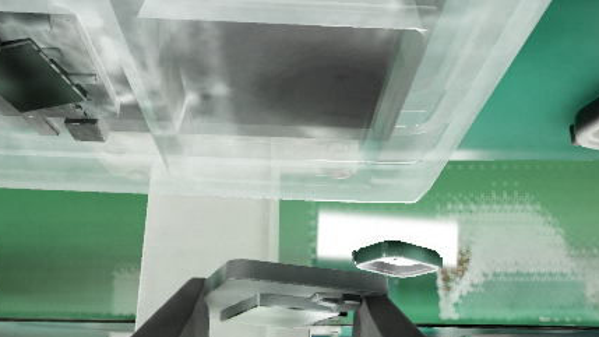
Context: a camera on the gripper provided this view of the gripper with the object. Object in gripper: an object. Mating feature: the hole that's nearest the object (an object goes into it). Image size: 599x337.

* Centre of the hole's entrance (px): (281, 121)
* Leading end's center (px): (276, 289)
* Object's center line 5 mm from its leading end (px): (275, 316)
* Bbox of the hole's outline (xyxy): [139, 19, 428, 184]
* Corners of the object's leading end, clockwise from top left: (179, 301), (231, 256), (394, 275), (307, 312)
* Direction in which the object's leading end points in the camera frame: [0.01, -0.94, 0.35]
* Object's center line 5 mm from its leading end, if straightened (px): (275, 316)
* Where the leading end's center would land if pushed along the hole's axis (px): (282, 128)

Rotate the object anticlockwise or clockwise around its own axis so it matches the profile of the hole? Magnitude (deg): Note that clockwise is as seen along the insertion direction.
Anticlockwise, 20°

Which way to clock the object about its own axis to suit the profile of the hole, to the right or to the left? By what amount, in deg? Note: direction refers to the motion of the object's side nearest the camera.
Left, 20°

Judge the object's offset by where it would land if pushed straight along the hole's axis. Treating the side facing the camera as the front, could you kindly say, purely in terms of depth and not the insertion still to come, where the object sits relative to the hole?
Behind it

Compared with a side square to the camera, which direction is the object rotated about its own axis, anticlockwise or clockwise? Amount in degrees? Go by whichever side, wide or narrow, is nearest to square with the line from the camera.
Clockwise, 20°

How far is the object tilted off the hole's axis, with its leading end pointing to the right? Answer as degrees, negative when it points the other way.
-1

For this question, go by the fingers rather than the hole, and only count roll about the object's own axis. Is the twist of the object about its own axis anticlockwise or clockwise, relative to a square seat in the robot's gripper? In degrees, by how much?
Clockwise, 20°
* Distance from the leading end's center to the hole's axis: 3 mm
